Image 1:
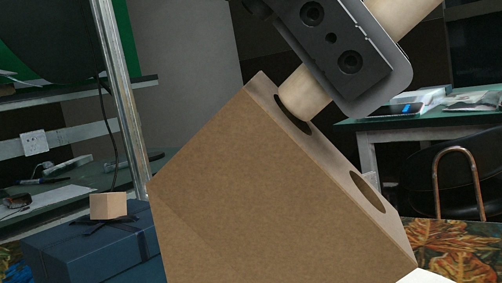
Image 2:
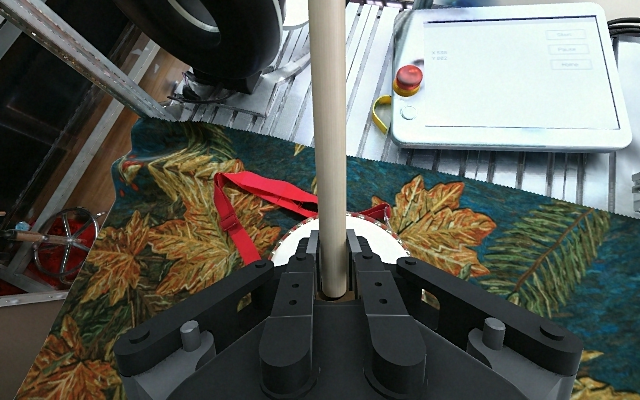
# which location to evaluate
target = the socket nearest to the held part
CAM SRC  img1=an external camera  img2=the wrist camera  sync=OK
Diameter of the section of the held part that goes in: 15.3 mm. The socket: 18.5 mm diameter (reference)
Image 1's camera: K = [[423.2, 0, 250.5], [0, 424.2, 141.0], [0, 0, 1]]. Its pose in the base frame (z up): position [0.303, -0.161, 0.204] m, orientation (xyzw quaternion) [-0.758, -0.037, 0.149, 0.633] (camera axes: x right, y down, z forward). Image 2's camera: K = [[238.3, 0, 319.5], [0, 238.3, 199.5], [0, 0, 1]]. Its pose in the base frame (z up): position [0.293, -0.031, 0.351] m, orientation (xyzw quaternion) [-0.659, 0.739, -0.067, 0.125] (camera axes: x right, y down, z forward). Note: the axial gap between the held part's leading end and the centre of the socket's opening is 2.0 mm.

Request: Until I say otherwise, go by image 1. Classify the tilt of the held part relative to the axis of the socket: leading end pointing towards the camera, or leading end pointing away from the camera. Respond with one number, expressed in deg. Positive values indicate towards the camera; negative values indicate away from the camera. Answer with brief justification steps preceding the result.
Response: If it were straight, the held part would be seen about 79° from end-on
It's seen about 74° from end-on
Its rear end leans 79 - 74 = 5° towards the camera, so its leading end points away from the camera
So: -5

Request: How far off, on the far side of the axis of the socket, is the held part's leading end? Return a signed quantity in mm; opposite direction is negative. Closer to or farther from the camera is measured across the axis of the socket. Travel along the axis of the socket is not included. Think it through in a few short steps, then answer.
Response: Image 1: leading end at (291, 106), socket at (293, 114)
Image 2: leading end at (334, 290), socket at (331, 290)
Let g be the gap along the axis, d the offset away from image 1's camera, and s the offset downward in image 1
s ≈ -2.3 mm
In image 1 it looks 1.6 mm out along the axis: 0.98 g + 0.2 d = 1.6
In image 2 it looks 1.7 mm across the axis (right is positive): -1.0 d + 0.07 s = 1.7
Solving: g = 2.0 mm, d = -1.9 mm
So: -1.9

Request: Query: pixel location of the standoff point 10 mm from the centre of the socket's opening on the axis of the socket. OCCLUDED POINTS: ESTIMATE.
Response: (315, 94)

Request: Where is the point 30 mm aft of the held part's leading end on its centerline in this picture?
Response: (361, 39)

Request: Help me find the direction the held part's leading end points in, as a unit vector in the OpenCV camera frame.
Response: [-0.66, 0.63, 0.40]

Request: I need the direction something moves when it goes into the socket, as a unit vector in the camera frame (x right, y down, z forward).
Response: [-0.70, 0.65, 0.31]

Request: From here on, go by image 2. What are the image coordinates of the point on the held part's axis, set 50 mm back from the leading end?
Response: (332, 217)

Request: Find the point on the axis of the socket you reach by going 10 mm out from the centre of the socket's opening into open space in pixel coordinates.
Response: (329, 277)

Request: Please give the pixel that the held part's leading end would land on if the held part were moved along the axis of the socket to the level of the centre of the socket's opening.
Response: (334, 293)

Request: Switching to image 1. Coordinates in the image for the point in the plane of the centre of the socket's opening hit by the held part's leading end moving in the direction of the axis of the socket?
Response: (287, 110)
